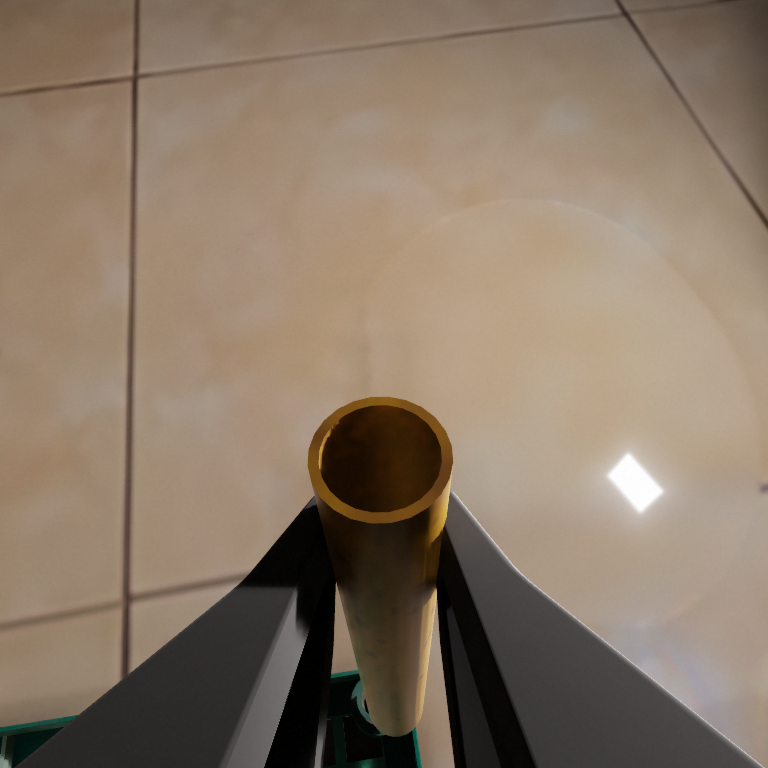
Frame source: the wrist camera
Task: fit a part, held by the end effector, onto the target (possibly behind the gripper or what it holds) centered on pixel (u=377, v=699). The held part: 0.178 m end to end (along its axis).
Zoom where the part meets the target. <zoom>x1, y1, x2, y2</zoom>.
<zoom>330, 628, 470, 768</zoom>
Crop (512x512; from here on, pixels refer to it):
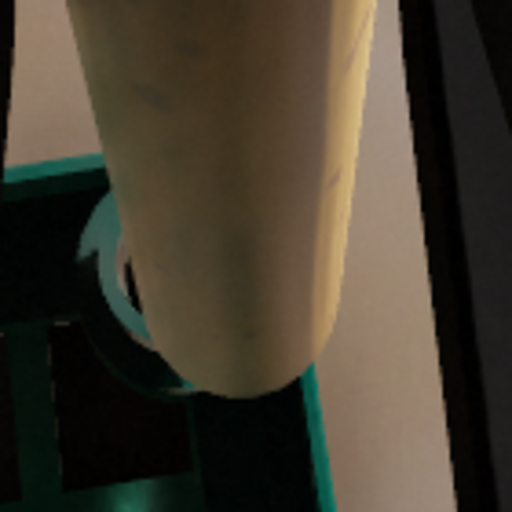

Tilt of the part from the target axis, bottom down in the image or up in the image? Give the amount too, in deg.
Down, 6.7°

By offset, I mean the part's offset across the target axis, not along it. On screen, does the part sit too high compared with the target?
No

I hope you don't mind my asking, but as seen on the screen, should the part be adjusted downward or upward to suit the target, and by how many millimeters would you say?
Upward, 3.2 mm

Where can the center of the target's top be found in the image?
(171, 259)

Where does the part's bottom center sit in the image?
(239, 285)

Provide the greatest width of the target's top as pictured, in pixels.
165 px

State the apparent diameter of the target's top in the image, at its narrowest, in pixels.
148 px

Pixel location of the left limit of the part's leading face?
(139, 285)

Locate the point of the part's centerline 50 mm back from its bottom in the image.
(232, 168)

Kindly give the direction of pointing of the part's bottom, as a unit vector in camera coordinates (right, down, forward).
[0.03, 0.59, 0.80]

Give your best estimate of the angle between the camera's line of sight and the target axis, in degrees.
3.8°

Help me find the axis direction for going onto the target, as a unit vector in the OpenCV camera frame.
[0.02, 0.50, 0.87]

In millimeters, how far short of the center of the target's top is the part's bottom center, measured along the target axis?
Unclear from nearly end-on: probably 0 to 21 mm. A look from the side would settle it.

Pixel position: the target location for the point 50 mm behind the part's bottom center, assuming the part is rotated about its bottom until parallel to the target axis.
(238, 248)

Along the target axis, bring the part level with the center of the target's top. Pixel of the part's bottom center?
(239, 294)
